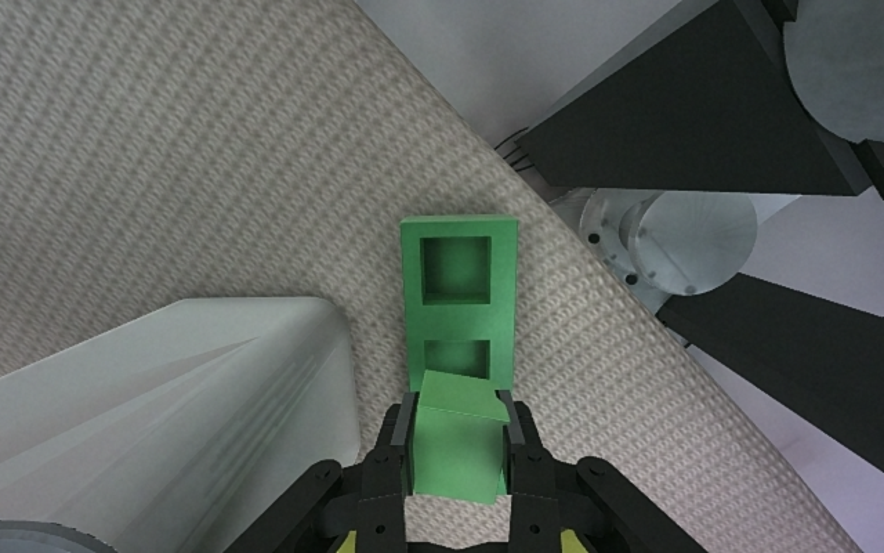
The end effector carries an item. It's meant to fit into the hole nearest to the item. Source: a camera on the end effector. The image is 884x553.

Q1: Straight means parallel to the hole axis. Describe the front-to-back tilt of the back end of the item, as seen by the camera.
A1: Leaning toward the camera

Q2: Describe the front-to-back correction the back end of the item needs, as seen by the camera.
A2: Leaning away from the camera

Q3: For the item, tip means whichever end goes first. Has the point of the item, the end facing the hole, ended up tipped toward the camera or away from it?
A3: Away from it

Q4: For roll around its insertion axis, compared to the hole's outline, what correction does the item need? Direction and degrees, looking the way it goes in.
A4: Counterclockwise 10.0°

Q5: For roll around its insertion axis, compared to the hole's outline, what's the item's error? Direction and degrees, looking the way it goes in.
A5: Clockwise 10.0°

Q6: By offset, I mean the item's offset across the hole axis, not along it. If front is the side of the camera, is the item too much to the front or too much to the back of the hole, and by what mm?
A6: Too much to the back, 2 mm.

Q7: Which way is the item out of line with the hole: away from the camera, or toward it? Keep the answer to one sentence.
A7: It is out of line away from the camera.

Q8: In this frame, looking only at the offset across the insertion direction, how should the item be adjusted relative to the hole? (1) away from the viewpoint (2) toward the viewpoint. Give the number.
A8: 2

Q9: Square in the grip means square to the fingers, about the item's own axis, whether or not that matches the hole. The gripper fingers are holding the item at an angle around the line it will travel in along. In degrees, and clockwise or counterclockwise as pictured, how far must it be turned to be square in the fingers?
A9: 11.4 degrees, counterclockwise
